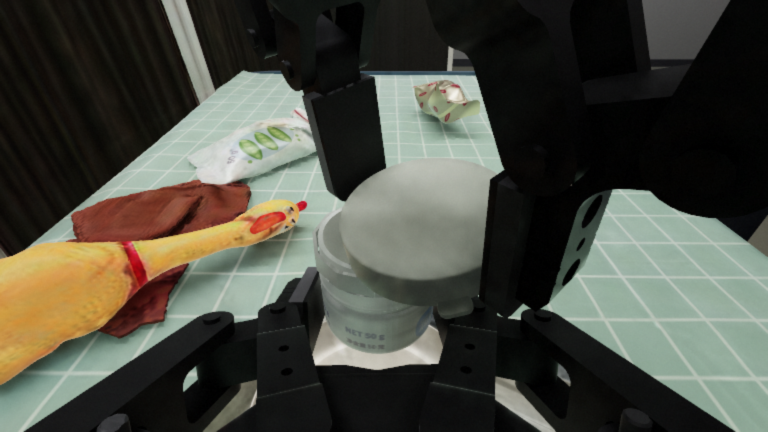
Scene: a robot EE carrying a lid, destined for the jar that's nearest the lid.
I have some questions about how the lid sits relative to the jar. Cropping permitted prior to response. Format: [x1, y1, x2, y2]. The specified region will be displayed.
[210, 2, 640, 432]
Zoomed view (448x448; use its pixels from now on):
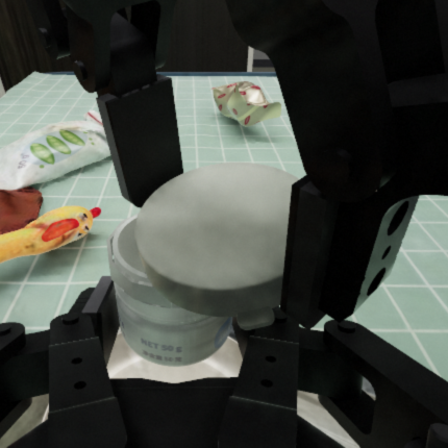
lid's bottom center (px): (230, 246)

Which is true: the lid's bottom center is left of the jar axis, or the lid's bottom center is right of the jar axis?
right

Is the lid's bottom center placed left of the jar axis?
no
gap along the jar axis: 13 mm
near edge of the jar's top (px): (169, 282)
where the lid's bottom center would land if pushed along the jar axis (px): (226, 278)
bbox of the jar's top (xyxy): [111, 205, 238, 281]

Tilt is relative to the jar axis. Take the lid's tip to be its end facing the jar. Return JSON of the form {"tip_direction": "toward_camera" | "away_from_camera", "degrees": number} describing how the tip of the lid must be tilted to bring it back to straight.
{"tip_direction": "toward_camera", "degrees": 7}

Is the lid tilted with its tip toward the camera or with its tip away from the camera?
It's tilted 7° with its tip away from the camera.
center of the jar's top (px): (175, 238)

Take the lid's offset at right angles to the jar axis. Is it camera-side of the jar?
Yes.

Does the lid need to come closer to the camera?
No.
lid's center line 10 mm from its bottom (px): (227, 222)

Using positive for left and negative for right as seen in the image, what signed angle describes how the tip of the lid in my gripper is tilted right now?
-9°

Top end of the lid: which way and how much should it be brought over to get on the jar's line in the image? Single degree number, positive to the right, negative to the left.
9°
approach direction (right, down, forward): [0.00, 0.82, 0.58]
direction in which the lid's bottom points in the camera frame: [0.16, 0.73, 0.66]
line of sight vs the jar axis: 52°
